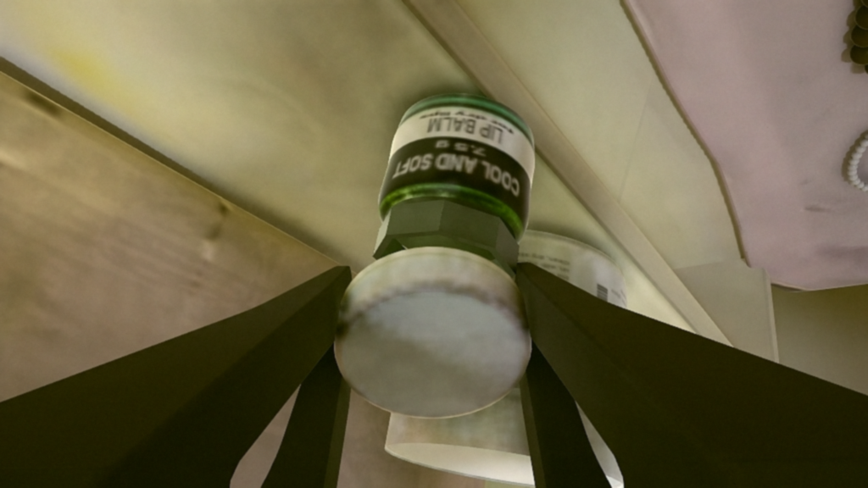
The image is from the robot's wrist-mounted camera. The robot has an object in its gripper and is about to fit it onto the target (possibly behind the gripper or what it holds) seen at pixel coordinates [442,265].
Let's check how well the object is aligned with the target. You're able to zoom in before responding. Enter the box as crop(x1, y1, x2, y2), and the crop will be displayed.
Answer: crop(250, 140, 580, 470)
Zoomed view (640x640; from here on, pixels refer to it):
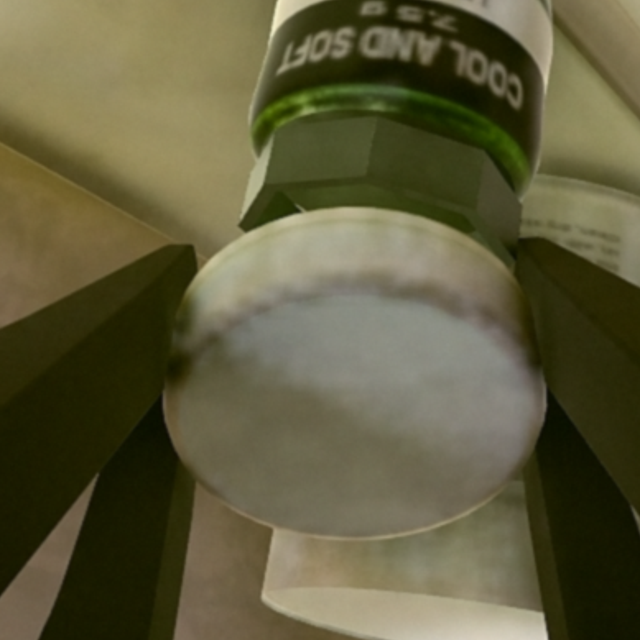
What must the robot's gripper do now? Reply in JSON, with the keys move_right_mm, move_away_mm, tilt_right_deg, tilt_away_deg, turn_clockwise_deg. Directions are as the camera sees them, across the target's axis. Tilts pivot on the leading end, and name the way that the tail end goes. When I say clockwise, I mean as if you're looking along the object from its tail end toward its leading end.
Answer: {"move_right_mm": 0.0, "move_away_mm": 3.7, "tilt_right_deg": -7, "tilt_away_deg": 27, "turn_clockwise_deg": 0}
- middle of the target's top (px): (374, 243)
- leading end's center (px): (354, 349)
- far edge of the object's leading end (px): (343, 469)
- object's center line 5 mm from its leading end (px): (354, 390)
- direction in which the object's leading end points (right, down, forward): [0.00, -0.60, 0.80]
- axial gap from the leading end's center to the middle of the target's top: 12 mm
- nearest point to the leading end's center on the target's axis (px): (352, 362)
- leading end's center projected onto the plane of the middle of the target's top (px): (376, 227)
